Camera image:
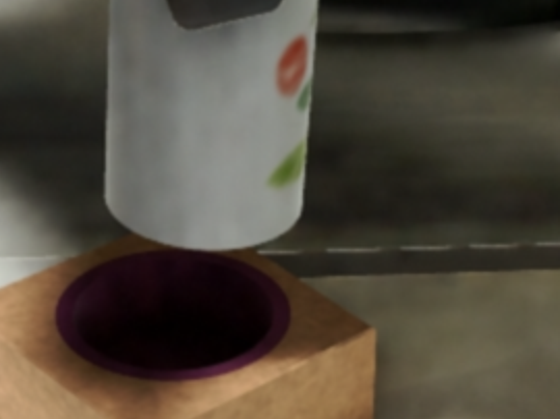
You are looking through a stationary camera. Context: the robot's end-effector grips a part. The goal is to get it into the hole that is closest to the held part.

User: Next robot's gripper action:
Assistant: Swing the part's back end 3 degrees left, pivoting on its bottom. Shift the part 7 mm left and 2 mm farther from the camera. Then guide it straight in.
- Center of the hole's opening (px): (173, 312)
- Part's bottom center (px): (203, 199)
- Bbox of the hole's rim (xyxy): [73, 258, 273, 370]
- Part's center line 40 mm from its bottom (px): (212, 28)
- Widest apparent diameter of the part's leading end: 196 px
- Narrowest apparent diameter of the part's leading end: 99 px
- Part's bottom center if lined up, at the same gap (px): (170, 193)
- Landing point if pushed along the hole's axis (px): (205, 318)
